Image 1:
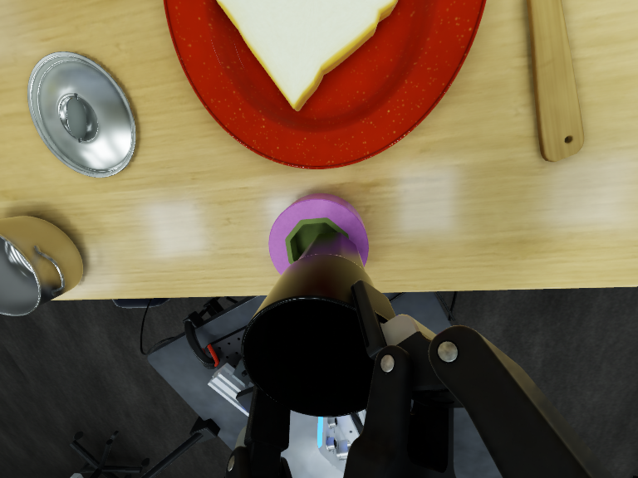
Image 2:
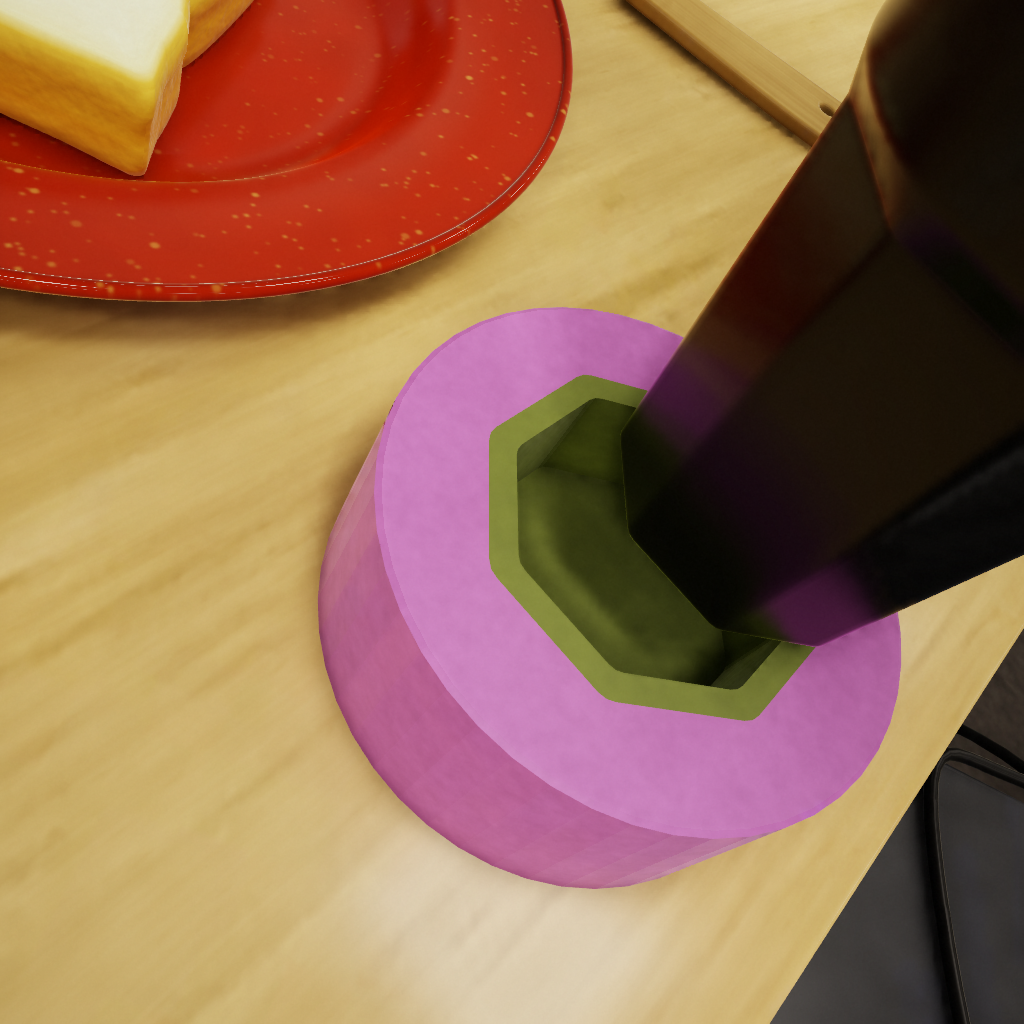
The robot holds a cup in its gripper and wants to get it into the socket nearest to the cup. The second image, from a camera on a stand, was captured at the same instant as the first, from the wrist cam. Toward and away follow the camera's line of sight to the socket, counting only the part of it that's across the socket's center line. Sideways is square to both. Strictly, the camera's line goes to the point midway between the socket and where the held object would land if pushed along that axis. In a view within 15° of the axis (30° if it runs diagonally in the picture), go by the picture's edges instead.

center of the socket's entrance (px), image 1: [317, 249]
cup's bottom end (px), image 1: [332, 256]
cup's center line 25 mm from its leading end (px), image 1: [330, 267]
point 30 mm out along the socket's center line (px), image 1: [313, 261]
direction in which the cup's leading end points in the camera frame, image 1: [0.11, -0.33, 0.94]
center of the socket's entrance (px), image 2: [661, 534]
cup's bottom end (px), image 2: [745, 511]
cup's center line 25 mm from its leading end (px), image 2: [835, 435]
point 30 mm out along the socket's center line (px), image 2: [762, 438]
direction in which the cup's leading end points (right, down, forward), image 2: [-0.38, 0.49, 0.79]
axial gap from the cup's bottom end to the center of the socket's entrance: 5 mm
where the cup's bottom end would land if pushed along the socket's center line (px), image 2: [730, 524]
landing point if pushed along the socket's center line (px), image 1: [332, 254]

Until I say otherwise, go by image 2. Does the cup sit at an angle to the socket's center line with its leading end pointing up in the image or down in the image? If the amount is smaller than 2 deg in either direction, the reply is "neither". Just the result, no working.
neither

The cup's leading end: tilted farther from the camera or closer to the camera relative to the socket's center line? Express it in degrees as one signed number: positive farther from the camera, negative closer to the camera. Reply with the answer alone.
+1

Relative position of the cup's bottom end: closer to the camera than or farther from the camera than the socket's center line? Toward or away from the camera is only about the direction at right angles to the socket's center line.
farther

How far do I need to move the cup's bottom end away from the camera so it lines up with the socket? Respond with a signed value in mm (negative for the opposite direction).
-14

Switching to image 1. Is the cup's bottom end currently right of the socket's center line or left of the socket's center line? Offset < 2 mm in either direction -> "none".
right

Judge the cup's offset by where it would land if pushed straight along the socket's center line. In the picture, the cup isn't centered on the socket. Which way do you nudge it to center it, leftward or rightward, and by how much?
Leftward, 16 mm

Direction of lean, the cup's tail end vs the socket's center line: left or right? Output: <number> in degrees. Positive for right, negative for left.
-1
